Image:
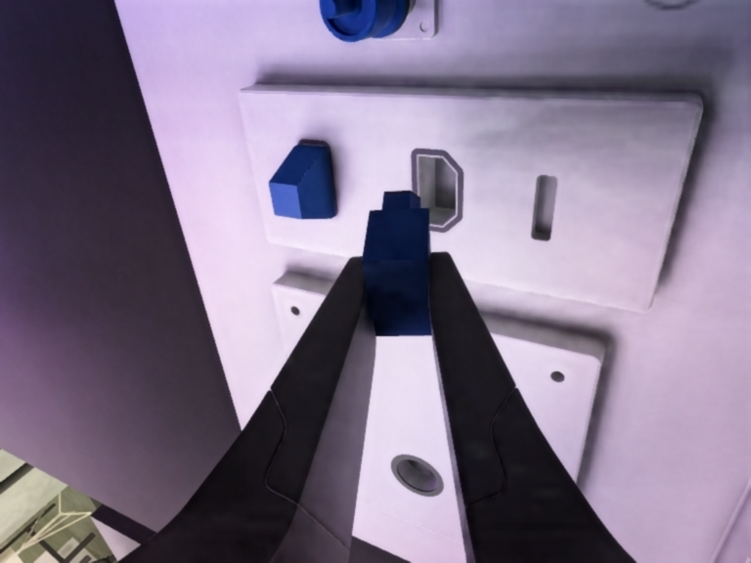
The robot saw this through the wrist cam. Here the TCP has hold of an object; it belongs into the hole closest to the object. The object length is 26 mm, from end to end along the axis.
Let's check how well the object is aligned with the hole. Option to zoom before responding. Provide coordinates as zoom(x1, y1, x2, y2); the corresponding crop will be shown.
zoom(270, 80, 530, 340)
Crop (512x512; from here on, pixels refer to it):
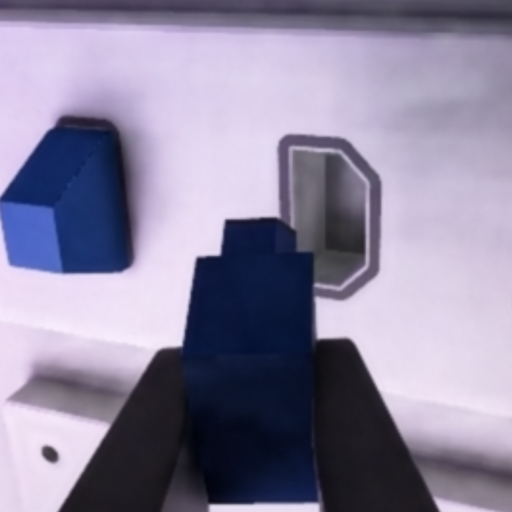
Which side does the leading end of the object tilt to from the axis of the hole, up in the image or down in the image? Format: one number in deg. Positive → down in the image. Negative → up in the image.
-10
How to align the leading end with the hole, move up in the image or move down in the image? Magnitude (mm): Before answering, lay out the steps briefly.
Leading end at (265, 277), hole at (329, 222)
Gap along the axis ≈ 19.4 mm
Pushed straight in, it lands at (324, 219)
Its miss has a component of 2.0 px up in the image
Scale that way ≈ 7.05 px/mm
Offset = 2.0 / 7.05 = 0.3 mm
So: 0.3 mm down
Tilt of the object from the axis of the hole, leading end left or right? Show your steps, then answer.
Leading end at (265, 277)
20 mm back along its center line: (257, 393)
If it were straight, that would be at (186, 354)
The difference has a component of 66.4 px right
At about 8.98 px/mm, that's 66.4 / 8.98 = 7.4 mm
Its tail end leans asin(7.4 / 20) = 22° that way, so its leading end points left
So: left
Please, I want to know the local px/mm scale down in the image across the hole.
7.0
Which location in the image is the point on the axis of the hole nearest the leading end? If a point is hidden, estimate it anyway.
(270, 280)
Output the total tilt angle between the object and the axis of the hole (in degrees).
24
